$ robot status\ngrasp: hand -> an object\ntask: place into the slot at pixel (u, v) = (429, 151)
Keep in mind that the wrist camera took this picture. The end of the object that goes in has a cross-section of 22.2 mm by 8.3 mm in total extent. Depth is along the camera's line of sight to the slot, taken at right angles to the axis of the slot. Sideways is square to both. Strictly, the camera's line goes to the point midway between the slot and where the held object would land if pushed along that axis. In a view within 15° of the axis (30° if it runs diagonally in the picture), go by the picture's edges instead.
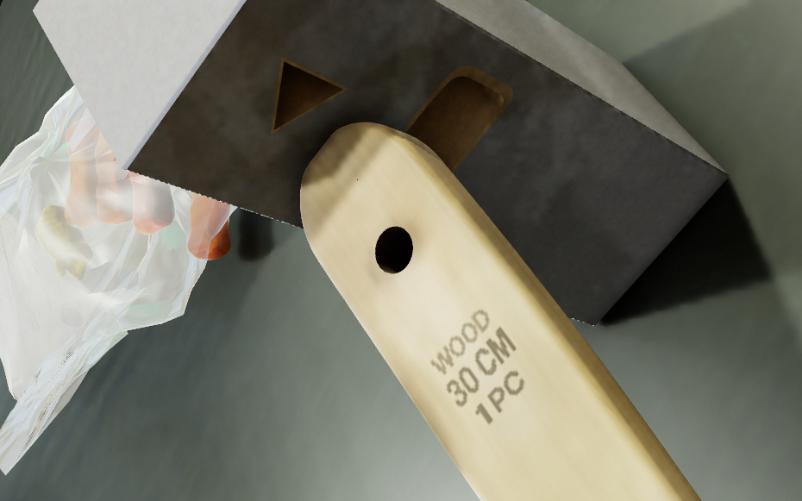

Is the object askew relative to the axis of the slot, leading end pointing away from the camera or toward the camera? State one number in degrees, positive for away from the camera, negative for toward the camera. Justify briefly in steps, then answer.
Leading end at x=335, y=151
50 mm back along its center line: x=519, y=409
If it were straight, that would be at x=509, y=395
The difference has a component of 18.3 px away from the camera
At about 4.03 px/mm, that's 18.3 / 4.03 = 4.5 mm
Its back end leans asin(4.5 / 50) = 5° that way, so its leading end points toward the camera
So: -5
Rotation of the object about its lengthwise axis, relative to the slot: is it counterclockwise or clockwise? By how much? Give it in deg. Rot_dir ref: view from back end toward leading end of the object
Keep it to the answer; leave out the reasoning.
Counterclockwise, 1 degree
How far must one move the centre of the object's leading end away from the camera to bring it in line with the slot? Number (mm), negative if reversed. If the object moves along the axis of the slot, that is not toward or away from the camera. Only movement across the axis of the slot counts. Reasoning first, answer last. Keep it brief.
Leading end at x=335, y=151, slot at x=429, y=151
Gap along the axis ≈ 3.5 mm
Pushed straight in, it lands at x=324, y=137
Its miss has a component of 73.7 px toward the camera
Scale that way ≈ 4.61 px/mm
Offset = 73.7 / 4.61 = 16.0 mm
So: 16.0
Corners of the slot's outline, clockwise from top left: x=455, y=70, x=508, y=98, x=405, y=225, x=349, y=205
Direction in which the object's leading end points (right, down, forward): [-0.54, -0.72, 0.44]
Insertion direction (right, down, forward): [-0.52, -0.68, 0.52]
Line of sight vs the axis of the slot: 49 degrees
